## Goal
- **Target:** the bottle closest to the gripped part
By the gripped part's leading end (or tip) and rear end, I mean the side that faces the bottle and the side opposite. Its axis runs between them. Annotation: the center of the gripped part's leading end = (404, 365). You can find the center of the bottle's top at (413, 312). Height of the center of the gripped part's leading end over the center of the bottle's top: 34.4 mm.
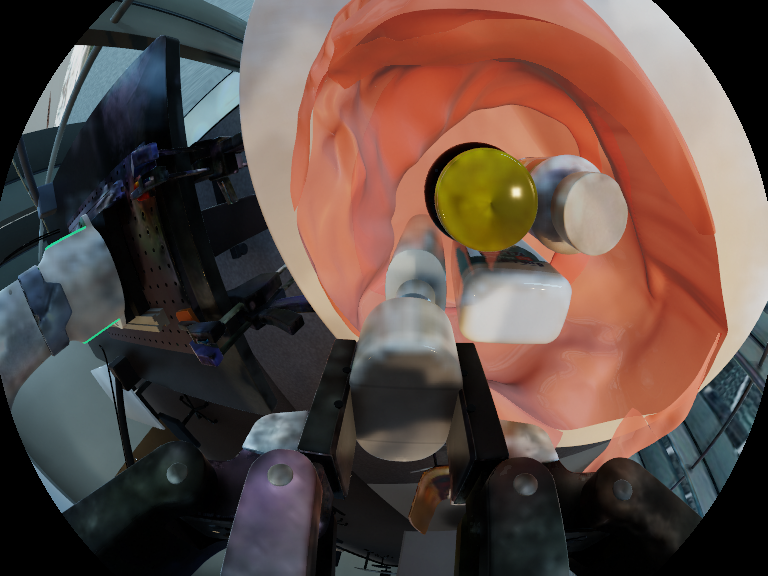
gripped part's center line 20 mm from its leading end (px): (403, 416)
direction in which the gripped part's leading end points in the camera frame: [0.07, -0.40, 0.91]
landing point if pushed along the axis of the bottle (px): (413, 309)

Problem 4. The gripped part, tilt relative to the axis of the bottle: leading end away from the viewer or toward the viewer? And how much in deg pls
away, 2°

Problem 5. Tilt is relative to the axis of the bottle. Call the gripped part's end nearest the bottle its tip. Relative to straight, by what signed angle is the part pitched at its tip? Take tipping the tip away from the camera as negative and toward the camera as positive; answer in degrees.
-2°

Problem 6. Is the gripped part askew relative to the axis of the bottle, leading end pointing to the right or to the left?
left

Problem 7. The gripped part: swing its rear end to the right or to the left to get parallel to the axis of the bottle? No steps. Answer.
left

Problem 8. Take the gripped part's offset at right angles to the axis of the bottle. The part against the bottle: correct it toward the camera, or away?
away
